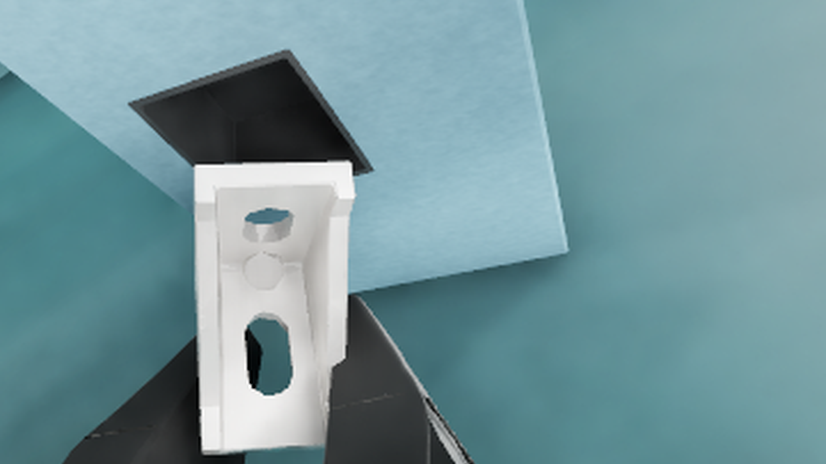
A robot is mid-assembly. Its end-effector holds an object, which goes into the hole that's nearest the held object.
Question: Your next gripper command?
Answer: Roll the object 28.3 deg counterclockwise, as seen from its tail end. Then slide it straight in.
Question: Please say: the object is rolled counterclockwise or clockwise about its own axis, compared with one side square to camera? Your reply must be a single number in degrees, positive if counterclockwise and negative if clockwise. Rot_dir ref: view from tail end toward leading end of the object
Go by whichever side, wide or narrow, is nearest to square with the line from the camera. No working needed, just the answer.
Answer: -5.8
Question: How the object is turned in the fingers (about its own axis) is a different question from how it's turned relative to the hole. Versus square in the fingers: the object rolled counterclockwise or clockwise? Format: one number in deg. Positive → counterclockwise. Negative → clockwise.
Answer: -29.2
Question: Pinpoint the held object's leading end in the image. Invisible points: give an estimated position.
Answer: [264, 212]
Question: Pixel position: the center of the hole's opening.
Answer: [259, 140]
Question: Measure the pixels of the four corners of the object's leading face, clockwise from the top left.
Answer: [189, 164], [355, 160], [322, 249], [194, 253]
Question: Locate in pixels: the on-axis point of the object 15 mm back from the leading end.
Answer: [273, 323]
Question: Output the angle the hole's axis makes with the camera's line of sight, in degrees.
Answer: 56.8 deg
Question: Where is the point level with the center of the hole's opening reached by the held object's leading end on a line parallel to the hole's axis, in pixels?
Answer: [261, 139]
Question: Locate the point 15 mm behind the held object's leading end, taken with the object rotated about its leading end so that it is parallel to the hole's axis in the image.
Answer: [270, 322]
